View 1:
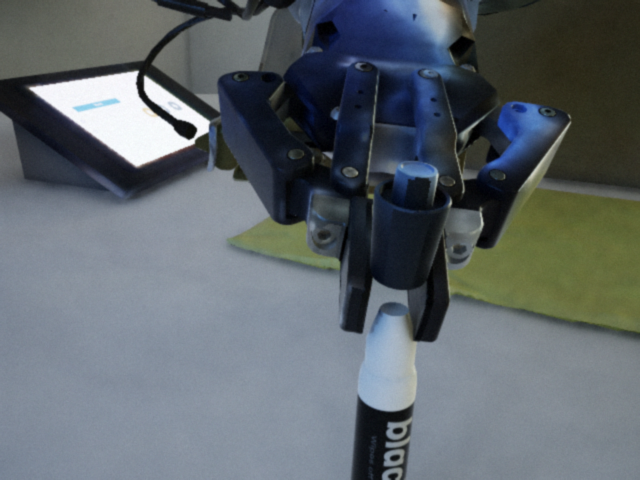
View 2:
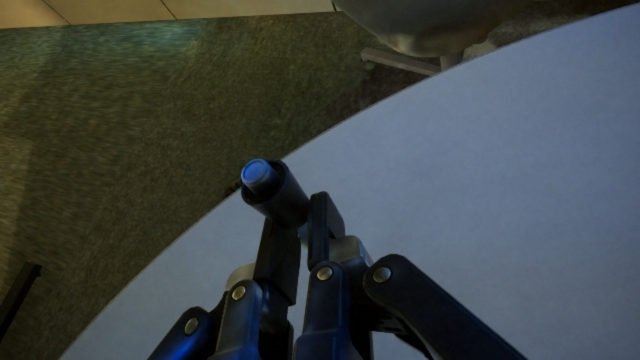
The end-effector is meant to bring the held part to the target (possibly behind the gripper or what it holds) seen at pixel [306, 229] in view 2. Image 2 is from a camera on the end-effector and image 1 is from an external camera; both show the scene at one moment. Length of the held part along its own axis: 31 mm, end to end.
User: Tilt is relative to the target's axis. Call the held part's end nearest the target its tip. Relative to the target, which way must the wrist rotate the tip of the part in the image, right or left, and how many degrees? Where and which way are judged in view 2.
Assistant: Left, 4 degrees
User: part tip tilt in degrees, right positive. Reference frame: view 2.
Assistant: 4
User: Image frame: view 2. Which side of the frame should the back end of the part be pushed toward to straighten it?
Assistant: Right
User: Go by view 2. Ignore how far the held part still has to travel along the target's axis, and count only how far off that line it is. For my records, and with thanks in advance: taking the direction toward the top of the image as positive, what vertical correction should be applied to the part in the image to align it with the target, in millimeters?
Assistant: -3.0 mm
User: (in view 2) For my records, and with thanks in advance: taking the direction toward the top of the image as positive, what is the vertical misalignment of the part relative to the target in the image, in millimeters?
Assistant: +3.0 mm
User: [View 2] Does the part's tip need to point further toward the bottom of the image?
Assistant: No
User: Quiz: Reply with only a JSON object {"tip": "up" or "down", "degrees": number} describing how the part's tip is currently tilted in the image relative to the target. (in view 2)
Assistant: {"tip": "down", "degrees": 8}
